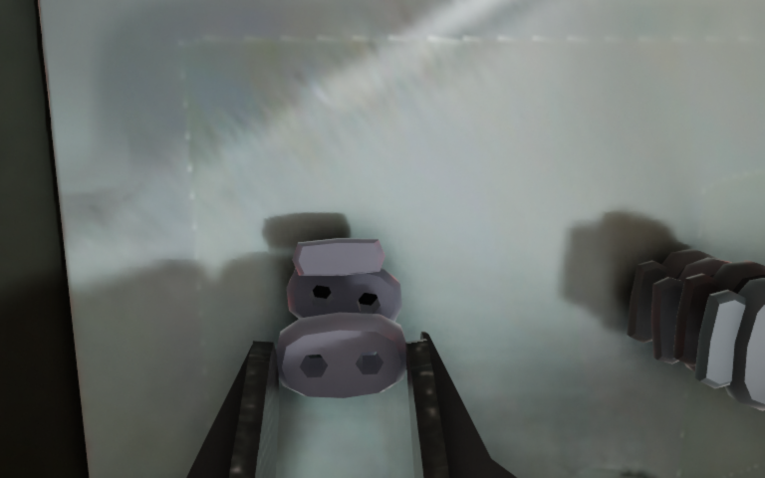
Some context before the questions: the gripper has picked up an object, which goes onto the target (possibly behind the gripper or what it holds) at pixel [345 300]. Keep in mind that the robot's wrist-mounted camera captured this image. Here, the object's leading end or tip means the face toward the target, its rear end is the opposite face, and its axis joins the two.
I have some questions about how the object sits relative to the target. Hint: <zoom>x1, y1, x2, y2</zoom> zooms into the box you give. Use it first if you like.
<zoom>230, 170, 470, 410</zoom>
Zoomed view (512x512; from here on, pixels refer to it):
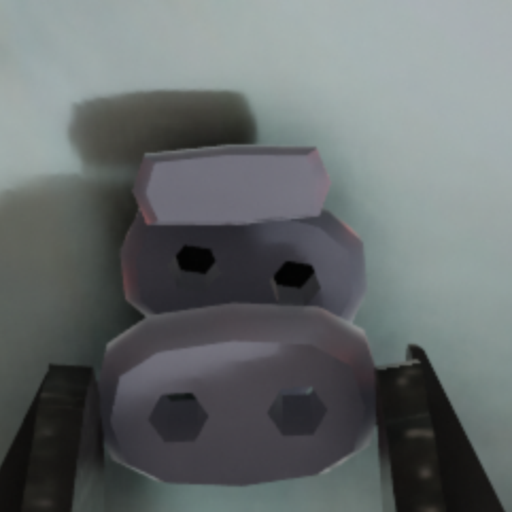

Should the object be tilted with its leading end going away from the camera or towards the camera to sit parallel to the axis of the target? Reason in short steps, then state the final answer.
Leading end at x=239, y=374
10 mm back along its center line: x=237, y=431
If it were straight, that would be at x=239, y=416
The difference has a component of 15.3 px away from the camera
At about 13.04 px/mm, that's 15.3 / 13.04 = 1.2 mm
Its rear end leans asin(1.2 / 10) = 7° that way, so its leading end points towards the camera
Answer: away

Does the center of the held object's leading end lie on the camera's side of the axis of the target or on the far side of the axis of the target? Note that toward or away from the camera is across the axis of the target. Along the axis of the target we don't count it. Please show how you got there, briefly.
Leading end at x=239, y=374, target at x=245, y=277
Gap along the axis ≈ 10.9 mm
Pushed straight on, it lands at x=239, y=336
Its miss has a component of 58.7 px away from the camera
Scale that way ≈ 11.02 px/mm
Offset = 58.7 / 11.02 = 5.3 mm
Answer: far side

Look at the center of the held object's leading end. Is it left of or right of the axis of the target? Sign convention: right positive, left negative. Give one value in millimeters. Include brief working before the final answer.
Leading end at x=239, y=374, target at x=245, y=277
Gap along the axis ≈ 10.9 mm
Pushed straight on, it lands at x=239, y=336
Its miss has a component of 6.7 px left
Scale that way ≈ 11.36 px/mm
Offset = 6.7 / 11.36 = 0.6 mm
Answer: -0.6

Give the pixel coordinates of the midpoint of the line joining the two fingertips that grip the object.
x=238, y=364

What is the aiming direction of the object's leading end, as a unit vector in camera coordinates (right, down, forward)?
[-0.04, -0.26, 0.96]

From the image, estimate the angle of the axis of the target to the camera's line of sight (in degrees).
14 degrees
